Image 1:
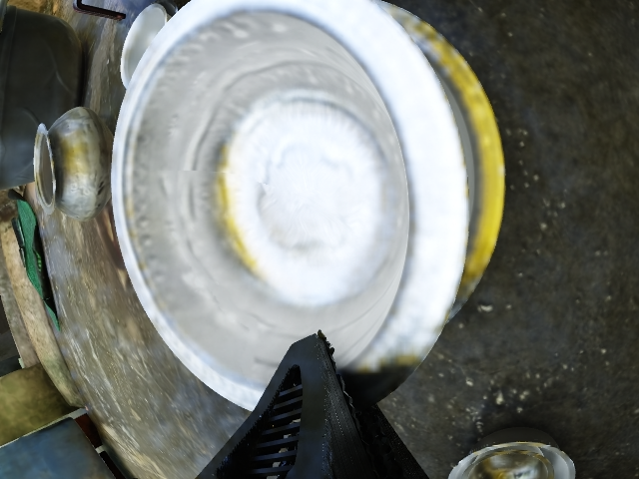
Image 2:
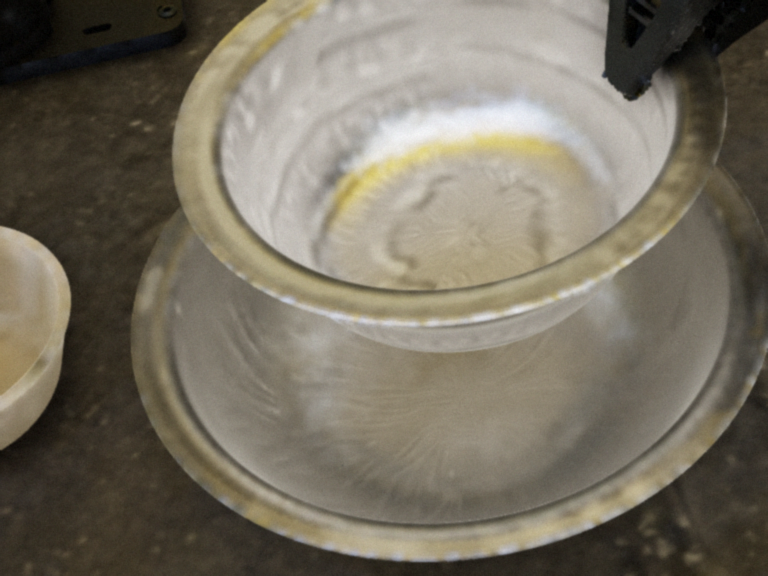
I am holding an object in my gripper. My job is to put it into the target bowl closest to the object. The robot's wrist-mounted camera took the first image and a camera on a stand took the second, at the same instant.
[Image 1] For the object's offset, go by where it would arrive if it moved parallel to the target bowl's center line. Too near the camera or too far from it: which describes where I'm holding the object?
Too near the camera.

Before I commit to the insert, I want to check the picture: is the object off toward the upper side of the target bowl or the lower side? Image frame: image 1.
It's off toward the lower side in the picture.

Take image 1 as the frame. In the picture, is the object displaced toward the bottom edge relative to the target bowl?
Yes

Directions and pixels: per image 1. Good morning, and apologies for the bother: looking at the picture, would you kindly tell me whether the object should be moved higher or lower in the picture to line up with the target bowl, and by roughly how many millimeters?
Higher, by 7.6 mm
